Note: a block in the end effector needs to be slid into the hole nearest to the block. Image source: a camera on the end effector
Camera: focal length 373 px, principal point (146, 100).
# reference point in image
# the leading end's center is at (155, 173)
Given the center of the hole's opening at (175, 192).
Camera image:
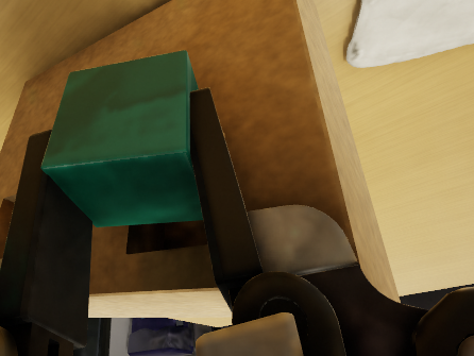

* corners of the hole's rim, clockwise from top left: (136, 158), (224, 131), (229, 241), (125, 254)
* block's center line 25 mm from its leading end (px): (121, 111)
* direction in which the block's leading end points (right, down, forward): [0.30, 0.66, 0.69]
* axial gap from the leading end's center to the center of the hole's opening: 7.2 mm
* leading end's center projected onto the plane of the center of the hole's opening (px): (171, 184)
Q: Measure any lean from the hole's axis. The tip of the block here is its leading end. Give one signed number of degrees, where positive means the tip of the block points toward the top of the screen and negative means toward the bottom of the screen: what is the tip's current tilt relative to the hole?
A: -16
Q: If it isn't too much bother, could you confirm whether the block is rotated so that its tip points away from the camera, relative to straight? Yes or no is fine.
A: Yes
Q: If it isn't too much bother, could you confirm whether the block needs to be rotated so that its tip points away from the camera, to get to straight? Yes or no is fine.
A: No
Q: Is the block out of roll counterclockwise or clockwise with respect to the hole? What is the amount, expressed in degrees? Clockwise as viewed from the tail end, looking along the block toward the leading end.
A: counterclockwise, 3°
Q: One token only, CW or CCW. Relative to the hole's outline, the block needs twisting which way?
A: CW
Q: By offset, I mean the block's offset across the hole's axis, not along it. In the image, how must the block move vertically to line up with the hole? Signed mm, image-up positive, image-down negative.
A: -1.4 mm
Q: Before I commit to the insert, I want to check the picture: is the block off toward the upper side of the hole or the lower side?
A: It's off toward the upper side in the picture.
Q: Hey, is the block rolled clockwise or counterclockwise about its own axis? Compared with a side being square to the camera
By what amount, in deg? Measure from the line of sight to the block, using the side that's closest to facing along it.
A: clockwise, 28°
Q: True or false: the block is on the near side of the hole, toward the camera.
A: False
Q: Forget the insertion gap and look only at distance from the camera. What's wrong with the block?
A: Too far from the camera.
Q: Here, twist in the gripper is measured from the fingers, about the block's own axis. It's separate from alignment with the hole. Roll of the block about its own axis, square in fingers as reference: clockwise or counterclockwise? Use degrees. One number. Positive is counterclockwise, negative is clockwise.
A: -8
